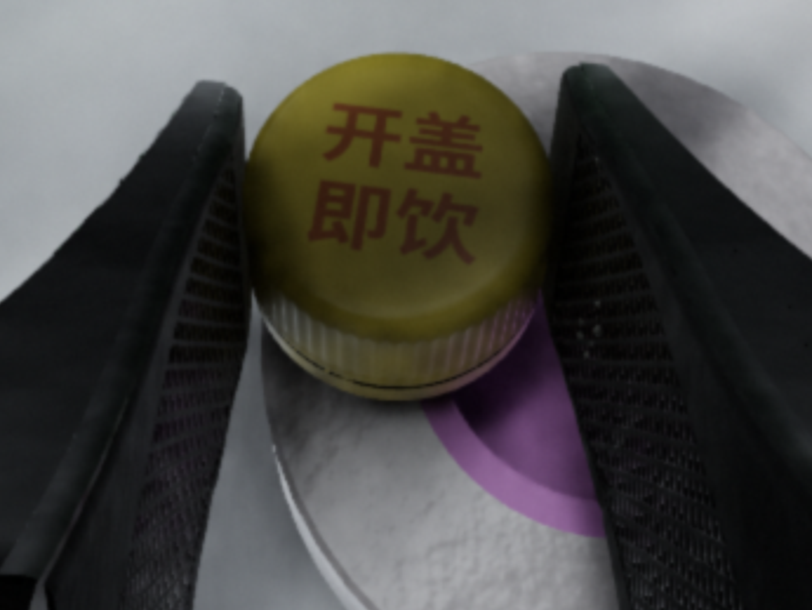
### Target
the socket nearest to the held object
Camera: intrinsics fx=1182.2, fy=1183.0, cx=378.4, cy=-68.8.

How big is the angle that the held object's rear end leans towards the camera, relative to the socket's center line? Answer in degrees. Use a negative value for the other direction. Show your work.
If it were straight, the held object would be seen about 22° from end-on
It's seen about 23° from end-on
Its rear end leans 23 - 22 = 1° away from the camera, so its leading end points towards the camera
Answer: -1

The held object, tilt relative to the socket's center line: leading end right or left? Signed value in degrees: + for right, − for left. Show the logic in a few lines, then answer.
Leading end at (395, 252)
10 mm back along its center line: (397, 210)
If it were straight, that would be at (398, 212)
The difference has a component of 1.5 px left
At about 10.13 px/mm, that's 1.5 / 10.13 = 0.1 mm
Its rear end leans asin(0.1 / 10) = 1° that way, so its leading end points right
Answer: 1

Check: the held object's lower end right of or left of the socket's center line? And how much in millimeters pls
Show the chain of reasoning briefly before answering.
Leading end at (395, 252), socket at (591, 331)
Gap along the axis ≈ 3.7 mm
Pushed straight in, it lands at (395, 265)
Its miss has a component of 207.1 px left
Scale that way ≈ 9.57 px/mm
Offset = 207.1 / 9.57 = 21.6 mm
Answer: Left, 21.6 mm

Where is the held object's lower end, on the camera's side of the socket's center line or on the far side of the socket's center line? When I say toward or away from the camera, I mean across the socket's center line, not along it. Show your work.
Leading end at (395, 252), socket at (591, 331)
Gap along the axis ≈ 3.7 mm
Pushed straight in, it lands at (395, 265)
Its miss has a component of 6.5 px away from the camera
Scale that way ≈ 9.12 px/mm
Offset = 6.5 / 9.12 = 0.7 mm
Answer: Far side
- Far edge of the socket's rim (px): (618, 192)
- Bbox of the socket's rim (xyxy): [435, 186, 750, 501]
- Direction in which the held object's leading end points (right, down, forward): [-0.01, 0.62, 0.78]
